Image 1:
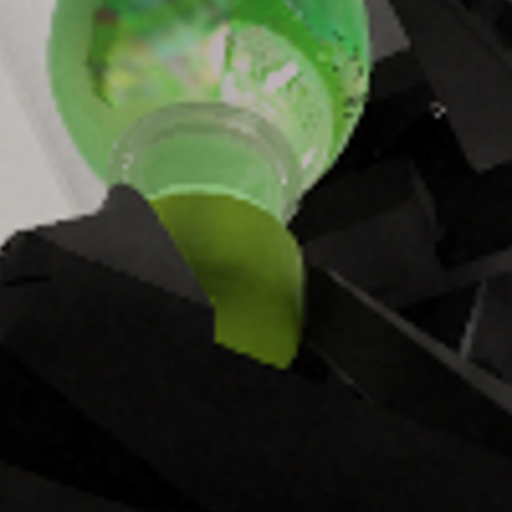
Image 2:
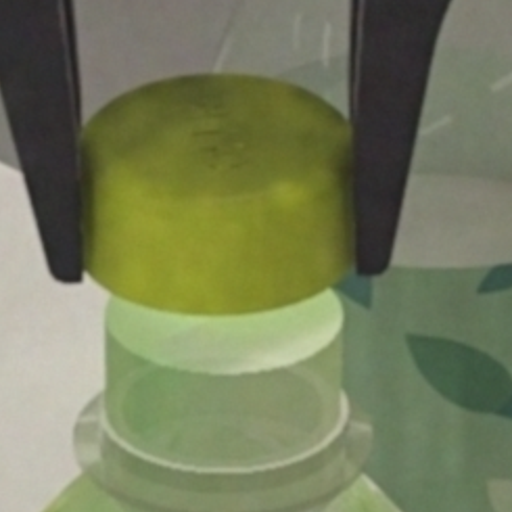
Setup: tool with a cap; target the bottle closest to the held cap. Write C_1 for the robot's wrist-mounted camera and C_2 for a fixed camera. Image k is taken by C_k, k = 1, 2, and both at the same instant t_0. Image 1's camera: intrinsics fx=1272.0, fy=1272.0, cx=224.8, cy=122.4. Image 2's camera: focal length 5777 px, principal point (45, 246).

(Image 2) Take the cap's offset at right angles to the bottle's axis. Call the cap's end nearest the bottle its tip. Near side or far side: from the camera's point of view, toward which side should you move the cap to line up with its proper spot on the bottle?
Near side
